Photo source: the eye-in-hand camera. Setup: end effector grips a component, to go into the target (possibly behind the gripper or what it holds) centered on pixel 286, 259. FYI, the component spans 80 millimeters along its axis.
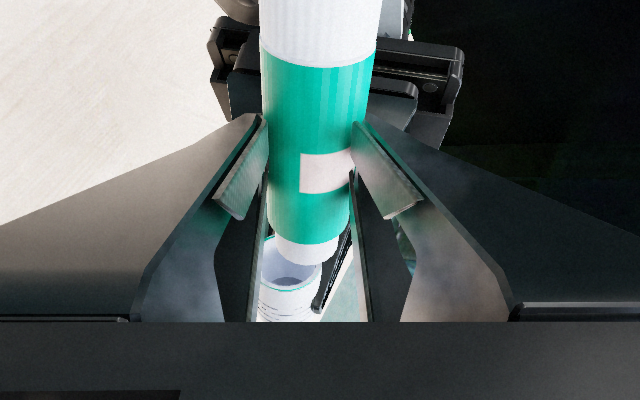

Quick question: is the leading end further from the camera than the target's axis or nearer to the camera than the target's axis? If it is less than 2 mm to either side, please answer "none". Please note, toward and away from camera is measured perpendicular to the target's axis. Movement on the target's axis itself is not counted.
Nearer
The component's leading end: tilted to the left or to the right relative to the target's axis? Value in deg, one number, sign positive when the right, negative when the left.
0
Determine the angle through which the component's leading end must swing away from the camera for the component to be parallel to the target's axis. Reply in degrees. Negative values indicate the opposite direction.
+1
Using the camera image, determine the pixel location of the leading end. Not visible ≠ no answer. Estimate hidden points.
(306, 239)
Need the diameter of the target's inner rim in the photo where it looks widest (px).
62 px
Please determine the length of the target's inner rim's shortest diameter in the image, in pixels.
51 px
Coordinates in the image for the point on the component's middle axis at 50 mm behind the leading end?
(314, 103)
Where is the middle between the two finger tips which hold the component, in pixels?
(310, 141)
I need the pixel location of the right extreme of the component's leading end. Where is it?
(338, 240)
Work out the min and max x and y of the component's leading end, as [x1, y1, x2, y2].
[275, 216, 337, 265]
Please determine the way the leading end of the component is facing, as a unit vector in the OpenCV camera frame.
[-0.06, 0.70, 0.72]
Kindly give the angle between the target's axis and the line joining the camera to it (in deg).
35 degrees
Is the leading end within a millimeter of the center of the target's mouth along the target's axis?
No
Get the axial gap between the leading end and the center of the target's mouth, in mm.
14.8 mm
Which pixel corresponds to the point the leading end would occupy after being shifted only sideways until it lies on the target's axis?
(286, 232)
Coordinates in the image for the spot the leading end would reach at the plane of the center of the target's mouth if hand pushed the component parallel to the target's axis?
(305, 266)
